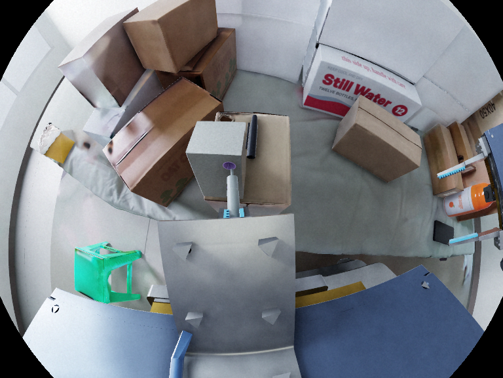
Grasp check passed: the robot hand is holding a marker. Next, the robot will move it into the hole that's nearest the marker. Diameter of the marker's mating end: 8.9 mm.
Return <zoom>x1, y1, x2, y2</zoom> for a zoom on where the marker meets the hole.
<zoom>180, 130, 280, 230</zoom>
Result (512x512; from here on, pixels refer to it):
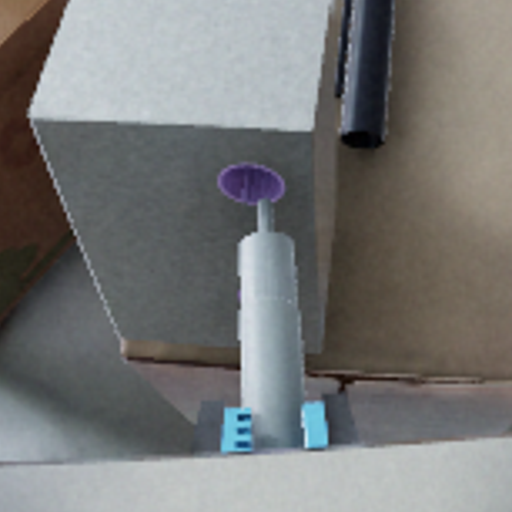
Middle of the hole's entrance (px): (251, 184)
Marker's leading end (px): (264, 199)
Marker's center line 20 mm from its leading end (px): (269, 301)
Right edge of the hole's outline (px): (281, 189)
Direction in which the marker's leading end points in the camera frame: [-0.09, -0.88, 0.47]
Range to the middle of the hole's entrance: 16.8 cm

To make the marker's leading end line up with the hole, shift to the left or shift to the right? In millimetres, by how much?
Left, 2.7 mm

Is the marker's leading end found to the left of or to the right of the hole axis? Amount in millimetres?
Right, 2.7 mm

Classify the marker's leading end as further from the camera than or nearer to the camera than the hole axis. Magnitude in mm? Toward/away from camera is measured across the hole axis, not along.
Nearer, 1.3 mm

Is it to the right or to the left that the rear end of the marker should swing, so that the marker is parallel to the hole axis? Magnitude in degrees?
Left, 9°

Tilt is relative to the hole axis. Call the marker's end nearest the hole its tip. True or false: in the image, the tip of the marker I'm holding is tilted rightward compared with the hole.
False
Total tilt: 9°
